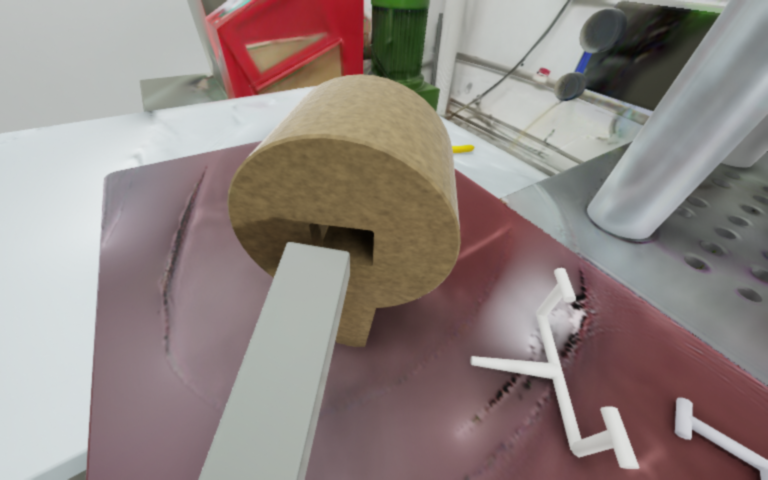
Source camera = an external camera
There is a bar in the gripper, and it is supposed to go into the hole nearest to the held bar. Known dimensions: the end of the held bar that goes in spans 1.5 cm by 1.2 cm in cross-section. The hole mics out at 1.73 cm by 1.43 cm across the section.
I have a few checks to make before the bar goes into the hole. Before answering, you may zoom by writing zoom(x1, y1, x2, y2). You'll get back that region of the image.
zoom(140, 140, 480, 480)
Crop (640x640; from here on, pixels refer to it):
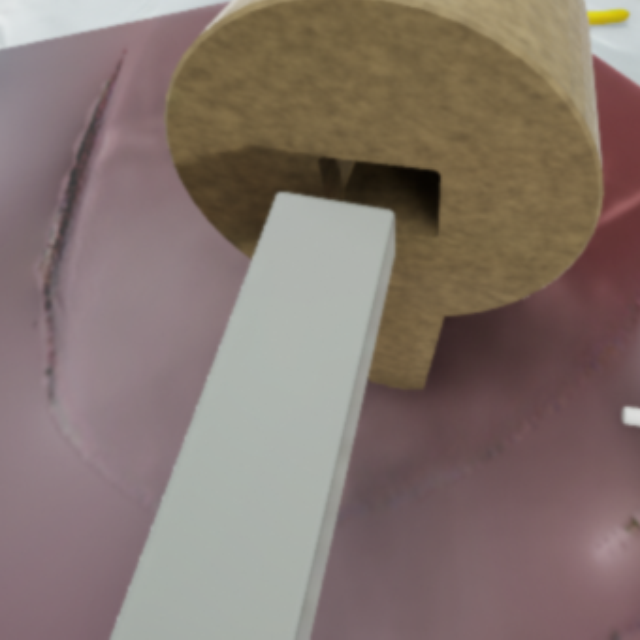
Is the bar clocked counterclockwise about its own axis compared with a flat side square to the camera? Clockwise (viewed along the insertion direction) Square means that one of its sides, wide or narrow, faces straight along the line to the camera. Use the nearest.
yes
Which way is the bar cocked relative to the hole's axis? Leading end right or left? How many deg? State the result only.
left, 3 deg
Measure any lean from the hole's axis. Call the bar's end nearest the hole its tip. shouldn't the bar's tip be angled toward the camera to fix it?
no
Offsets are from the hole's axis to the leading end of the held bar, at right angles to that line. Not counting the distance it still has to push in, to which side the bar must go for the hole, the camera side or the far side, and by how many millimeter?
To the far side, 2.2 mm.
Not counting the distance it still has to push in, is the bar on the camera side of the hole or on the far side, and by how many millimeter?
On the camera side, 2.2 mm.
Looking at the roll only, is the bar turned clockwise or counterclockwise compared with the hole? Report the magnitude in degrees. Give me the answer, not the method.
clockwise, 5 deg
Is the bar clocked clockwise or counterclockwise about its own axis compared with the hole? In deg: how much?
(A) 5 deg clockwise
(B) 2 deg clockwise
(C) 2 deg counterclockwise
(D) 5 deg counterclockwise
A
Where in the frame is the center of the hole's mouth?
(381, 199)
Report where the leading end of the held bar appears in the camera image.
(340, 221)
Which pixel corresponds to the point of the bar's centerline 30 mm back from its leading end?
(267, 472)
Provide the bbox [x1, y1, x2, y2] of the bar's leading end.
[276, 188, 396, 250]
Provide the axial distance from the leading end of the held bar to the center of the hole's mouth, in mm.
8.0 mm
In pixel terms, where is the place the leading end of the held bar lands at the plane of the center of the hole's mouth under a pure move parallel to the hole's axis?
(356, 180)
